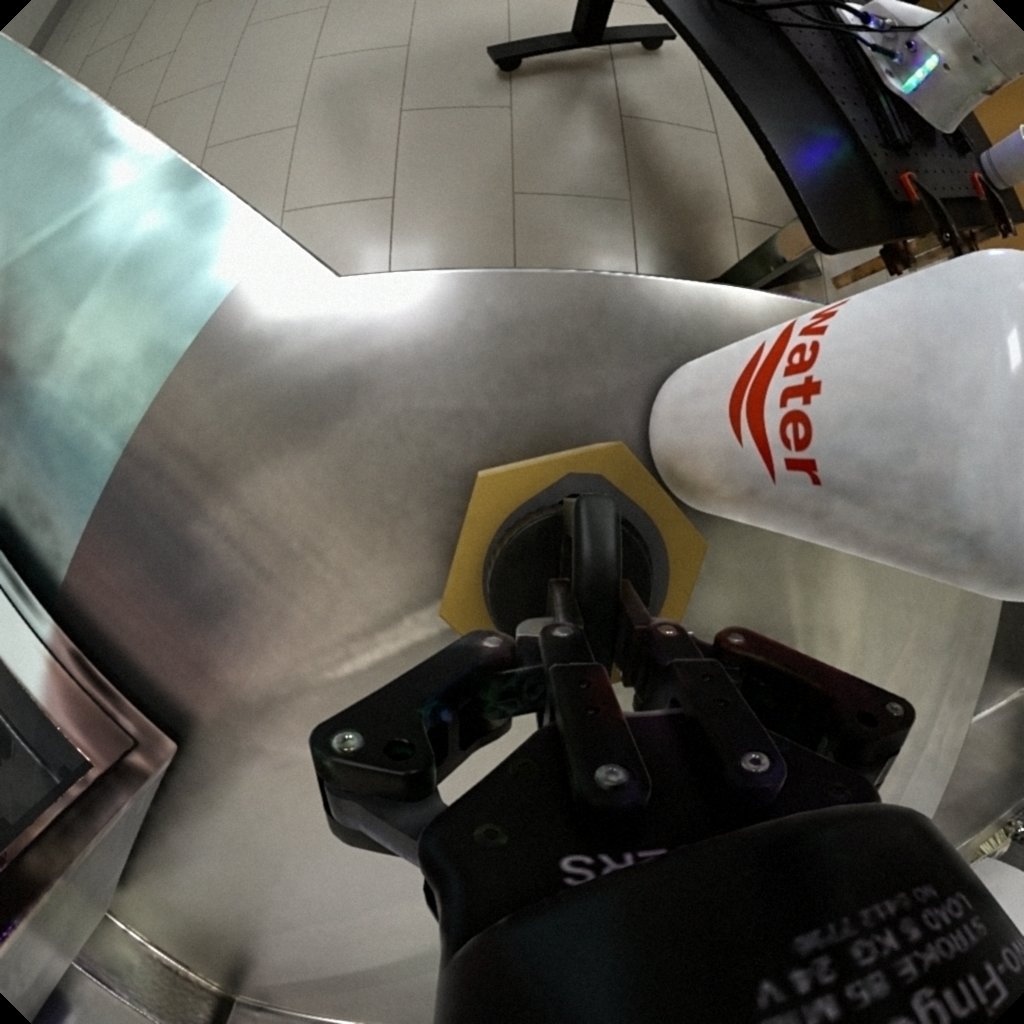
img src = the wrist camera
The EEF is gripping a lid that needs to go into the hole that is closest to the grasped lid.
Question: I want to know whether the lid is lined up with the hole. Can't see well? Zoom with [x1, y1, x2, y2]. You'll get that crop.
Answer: [410, 350, 730, 670]
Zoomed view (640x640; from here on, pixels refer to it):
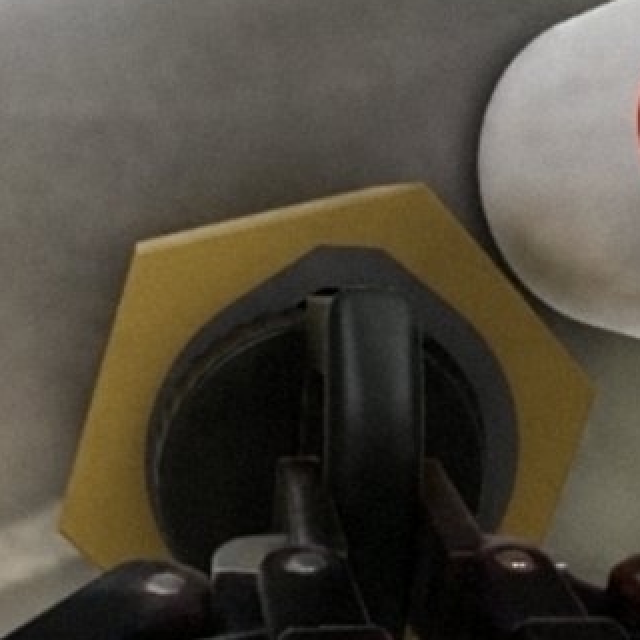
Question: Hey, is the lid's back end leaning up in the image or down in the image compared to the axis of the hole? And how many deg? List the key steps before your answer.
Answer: Leading end at (309, 459)
50 mm back along its center line: (353, 534)
If it were straight, that would be at (356, 531)
The difference has a component of 2.6 px down in the image
At about 5.42 px/mm, that's 2.6 / 5.42 = 0.5 mm
Its back end leans asin(0.5 / 50) = 1° that way, so its leading end points up in the image
So: Down, 1 degree
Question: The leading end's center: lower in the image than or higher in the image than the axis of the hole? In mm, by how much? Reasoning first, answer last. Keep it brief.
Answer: Leading end at (309, 459), hole at (338, 461)
Gap along the axis ≈ 0.9 mm
Pushed straight in, it lands at (308, 458)
Its miss has a component of 4.3 px up in the image
Scale that way ≈ 4.3 px/mm
Offset = 4.3 / 4.3 = 1.0 mm
So: Higher, 1.0 mm
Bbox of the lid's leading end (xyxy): [154, 305, 457, 600]
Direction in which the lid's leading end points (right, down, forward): [-0.05, -0.13, 0.99]
